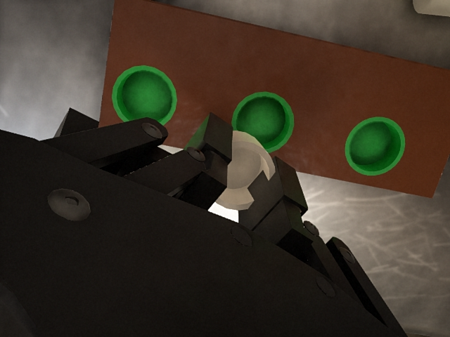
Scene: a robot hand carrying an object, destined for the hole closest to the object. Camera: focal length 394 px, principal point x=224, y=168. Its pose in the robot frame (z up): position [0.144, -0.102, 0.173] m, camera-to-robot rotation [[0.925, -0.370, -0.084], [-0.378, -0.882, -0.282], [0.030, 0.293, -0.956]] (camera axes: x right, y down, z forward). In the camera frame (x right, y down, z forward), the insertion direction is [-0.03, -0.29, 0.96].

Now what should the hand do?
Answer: Tilt the object's rear end 4 deg to the left, pivoting on its leading end. Shift the object 12.1 mm to the right and 5.6 mm toward the top of the picture. Then slide it straight in.

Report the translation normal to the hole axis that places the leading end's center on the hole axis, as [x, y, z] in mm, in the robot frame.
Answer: [13.4, 0.6, 0.0]

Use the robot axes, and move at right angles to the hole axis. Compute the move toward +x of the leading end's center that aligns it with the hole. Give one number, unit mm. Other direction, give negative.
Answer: 13.4

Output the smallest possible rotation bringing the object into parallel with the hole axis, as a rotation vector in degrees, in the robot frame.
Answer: [-1, -4, 0]

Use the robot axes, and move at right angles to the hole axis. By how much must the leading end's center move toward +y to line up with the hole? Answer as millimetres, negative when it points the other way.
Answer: 0.6
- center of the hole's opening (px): x=262, y=123
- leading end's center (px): x=233, y=161
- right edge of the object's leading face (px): x=265, y=160
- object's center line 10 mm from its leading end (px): x=237, y=171
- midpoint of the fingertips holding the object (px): x=235, y=166
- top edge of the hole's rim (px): x=263, y=96
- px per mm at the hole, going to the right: 2.8
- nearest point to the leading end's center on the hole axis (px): x=275, y=142
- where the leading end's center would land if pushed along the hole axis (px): x=229, y=138
